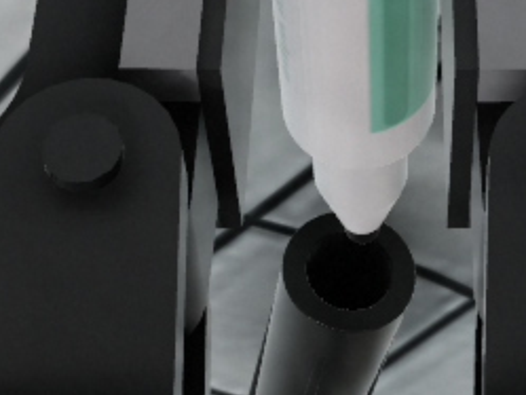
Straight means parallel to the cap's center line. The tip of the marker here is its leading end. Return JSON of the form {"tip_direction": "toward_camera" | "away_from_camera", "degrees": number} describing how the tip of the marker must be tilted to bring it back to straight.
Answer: {"tip_direction": "toward_camera", "degrees": 4}
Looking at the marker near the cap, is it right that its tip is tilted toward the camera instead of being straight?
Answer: No
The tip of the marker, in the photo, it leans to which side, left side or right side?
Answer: right
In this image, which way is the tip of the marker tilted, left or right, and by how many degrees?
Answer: Right, 9 degrees
